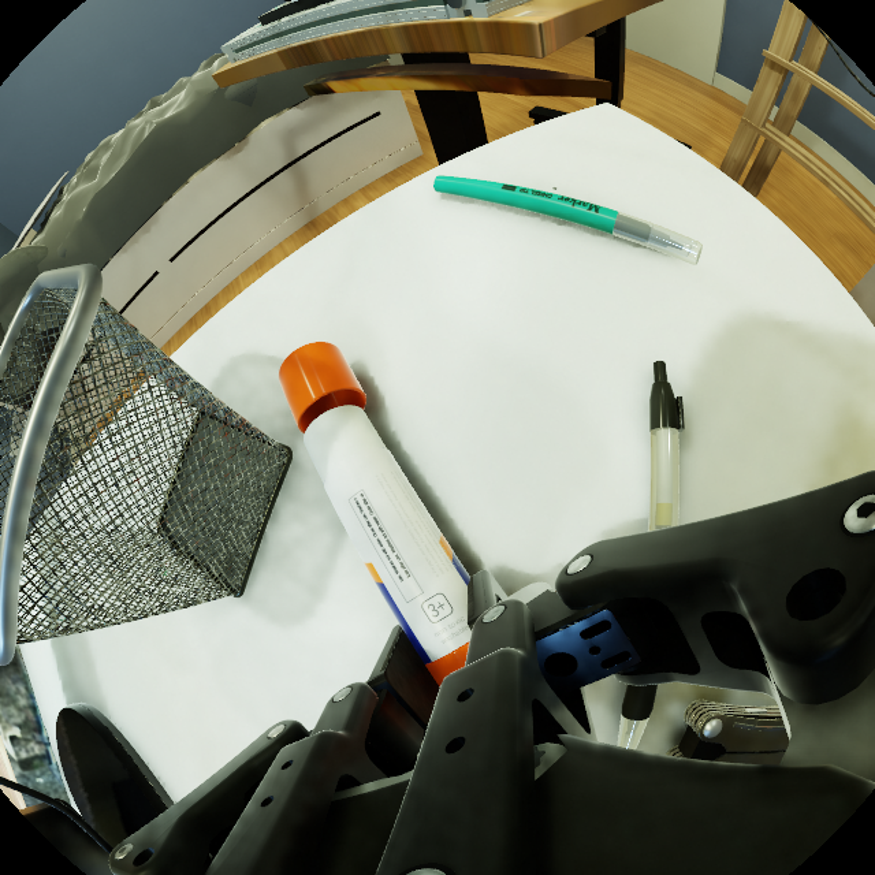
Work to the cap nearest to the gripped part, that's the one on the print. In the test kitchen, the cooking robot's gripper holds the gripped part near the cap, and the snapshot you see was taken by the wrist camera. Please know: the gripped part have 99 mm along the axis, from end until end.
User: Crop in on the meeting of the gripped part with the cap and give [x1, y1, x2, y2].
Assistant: [150, 370, 510, 730]
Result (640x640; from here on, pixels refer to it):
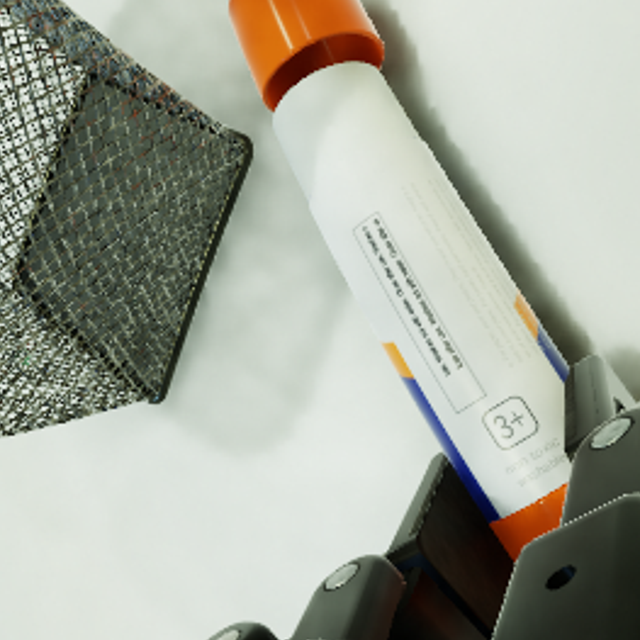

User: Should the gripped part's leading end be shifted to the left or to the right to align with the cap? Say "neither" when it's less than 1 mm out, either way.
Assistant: right

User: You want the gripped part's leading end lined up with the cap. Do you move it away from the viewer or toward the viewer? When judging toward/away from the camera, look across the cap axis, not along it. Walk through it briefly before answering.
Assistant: Leading end at (329, 105), cap at (325, 76)
Gap along the axis ≈ 5.0 mm
Pushed straight in, it lands at (319, 86)
Its miss has a component of 5.9 px away from the viewer
Scale that way ≈ 2.52 px/mm
Offset = 5.9 / 2.52 = 2.3 mm
=> toward

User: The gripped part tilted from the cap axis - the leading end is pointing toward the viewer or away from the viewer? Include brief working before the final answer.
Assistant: If it were straight, the gripped part would be seen about 61° from end-on
It's seen about 57° from end-on
Its tail end leans 61 - 57 = 4° toward the viewer, so its leading end points away from the viewer
=> away

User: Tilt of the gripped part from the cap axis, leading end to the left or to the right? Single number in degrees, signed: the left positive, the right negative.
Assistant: 2

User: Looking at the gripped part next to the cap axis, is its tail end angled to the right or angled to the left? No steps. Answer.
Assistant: right

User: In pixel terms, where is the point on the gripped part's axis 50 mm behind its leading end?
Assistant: (449, 318)

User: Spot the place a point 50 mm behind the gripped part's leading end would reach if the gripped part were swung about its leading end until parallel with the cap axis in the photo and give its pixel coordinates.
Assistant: (444, 325)
